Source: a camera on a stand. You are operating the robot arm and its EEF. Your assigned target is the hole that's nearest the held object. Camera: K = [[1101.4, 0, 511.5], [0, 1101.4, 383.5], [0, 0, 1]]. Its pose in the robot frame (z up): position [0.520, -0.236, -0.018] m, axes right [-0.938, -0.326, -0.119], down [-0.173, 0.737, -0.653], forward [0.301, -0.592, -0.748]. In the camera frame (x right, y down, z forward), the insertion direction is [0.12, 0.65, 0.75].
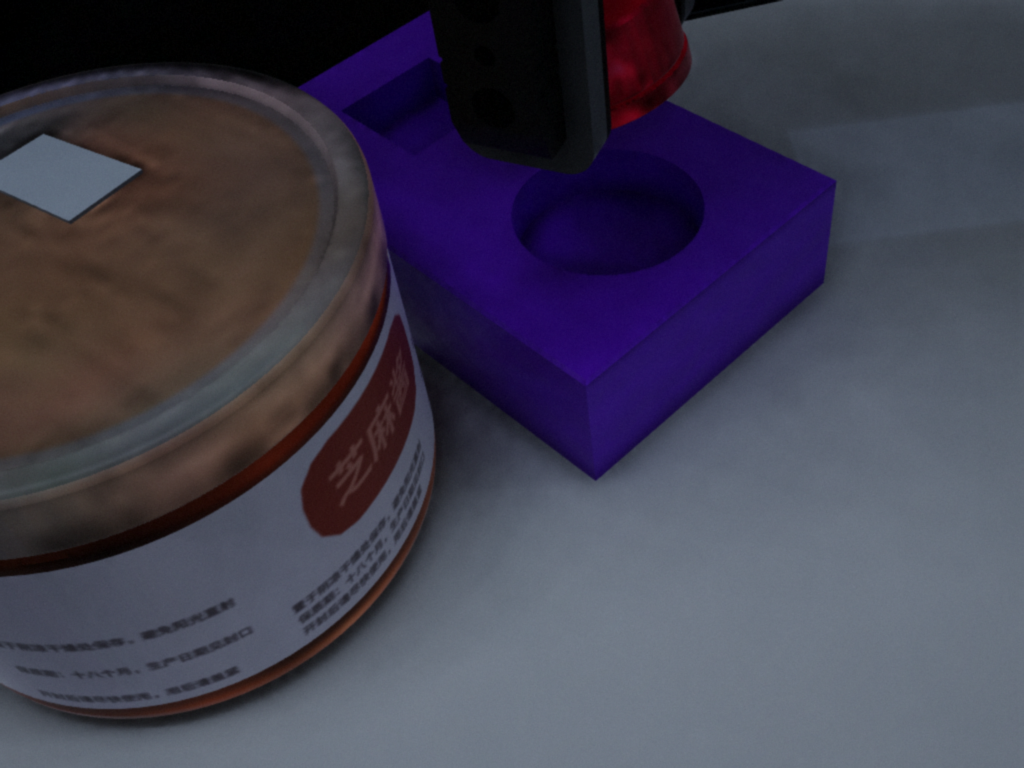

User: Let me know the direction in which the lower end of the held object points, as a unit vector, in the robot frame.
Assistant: [-0.24, 0.02, -0.97]
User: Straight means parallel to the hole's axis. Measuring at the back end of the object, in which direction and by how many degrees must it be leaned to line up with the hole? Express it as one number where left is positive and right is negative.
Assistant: -12.7°
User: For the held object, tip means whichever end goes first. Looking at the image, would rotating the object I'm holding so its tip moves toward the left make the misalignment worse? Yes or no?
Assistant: No
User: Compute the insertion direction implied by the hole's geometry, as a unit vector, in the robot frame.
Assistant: [0.00, 0.00, -1.00]
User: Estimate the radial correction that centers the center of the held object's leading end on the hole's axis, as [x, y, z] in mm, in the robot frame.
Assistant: [-1.2, 3.4, 0.0]
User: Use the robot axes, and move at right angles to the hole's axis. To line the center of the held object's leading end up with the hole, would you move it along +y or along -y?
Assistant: +y
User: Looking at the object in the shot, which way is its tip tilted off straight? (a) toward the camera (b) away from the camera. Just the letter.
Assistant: a
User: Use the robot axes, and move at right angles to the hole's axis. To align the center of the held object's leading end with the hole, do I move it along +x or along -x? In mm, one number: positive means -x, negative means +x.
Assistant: +1.2
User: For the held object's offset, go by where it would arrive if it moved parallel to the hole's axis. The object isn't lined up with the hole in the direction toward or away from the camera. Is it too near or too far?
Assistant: Too far
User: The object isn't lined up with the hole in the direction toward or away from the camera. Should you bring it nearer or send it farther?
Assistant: Nearer
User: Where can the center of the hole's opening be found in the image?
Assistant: (606,208)
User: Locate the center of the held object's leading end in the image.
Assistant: (597,84)
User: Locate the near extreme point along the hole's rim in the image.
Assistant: (611,276)
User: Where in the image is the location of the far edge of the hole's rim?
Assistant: (602,148)
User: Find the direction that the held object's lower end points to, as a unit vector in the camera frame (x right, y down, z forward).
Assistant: [0.33, 0.69, 0.64]
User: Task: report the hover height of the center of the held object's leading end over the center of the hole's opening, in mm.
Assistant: 22.4 mm
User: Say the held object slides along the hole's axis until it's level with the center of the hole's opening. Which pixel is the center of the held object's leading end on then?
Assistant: (605,195)
